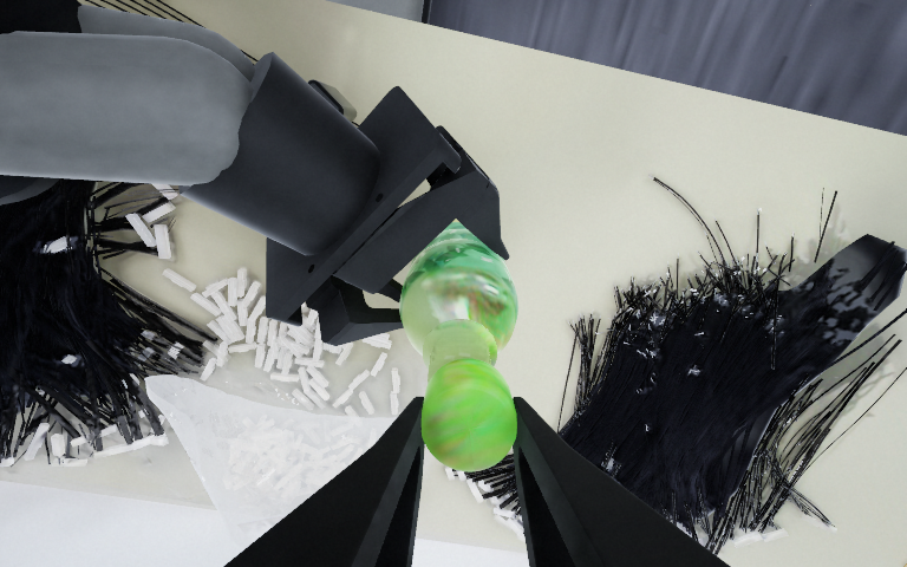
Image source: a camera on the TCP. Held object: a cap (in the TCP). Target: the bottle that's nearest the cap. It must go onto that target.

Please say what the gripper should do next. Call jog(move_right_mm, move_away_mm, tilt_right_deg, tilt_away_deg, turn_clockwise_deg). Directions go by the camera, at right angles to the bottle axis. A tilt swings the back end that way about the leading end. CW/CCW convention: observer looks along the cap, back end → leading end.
jog(-2.4, -2.9, 0, 15, 0)
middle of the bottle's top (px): [460, 380]
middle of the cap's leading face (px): [467, 398]
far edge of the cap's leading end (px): [468, 438]
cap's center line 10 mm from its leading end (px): [468, 412]
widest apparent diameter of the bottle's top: 66 px
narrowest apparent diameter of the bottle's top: 54 px
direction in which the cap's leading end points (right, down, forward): [0.02, -0.12, 0.99]
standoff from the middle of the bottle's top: 0.0063 m
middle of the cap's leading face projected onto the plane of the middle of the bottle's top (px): [467, 386]
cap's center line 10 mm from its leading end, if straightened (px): [468, 419]
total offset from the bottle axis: 0.0038 m
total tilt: 15°
